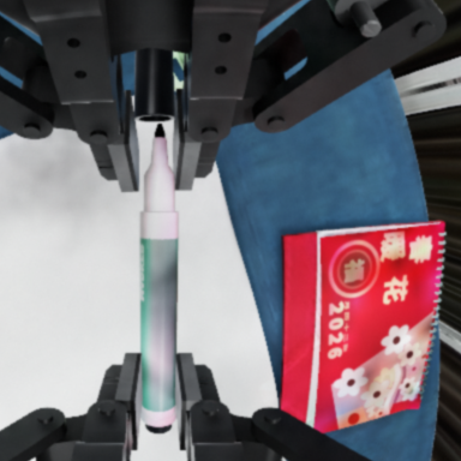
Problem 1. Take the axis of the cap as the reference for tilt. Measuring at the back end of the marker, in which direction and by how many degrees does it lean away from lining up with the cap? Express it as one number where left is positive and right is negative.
+2°
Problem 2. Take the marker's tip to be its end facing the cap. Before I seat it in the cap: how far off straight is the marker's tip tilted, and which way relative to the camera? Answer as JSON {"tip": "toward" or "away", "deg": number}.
{"tip": "away", "deg": 3}
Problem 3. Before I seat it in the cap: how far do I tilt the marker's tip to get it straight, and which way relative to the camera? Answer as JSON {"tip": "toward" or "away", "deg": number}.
{"tip": "toward", "deg": 3}
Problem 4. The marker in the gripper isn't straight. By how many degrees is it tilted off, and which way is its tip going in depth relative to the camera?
3°, tip away from the camera
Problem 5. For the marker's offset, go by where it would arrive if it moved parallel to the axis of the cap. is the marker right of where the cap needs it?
yes
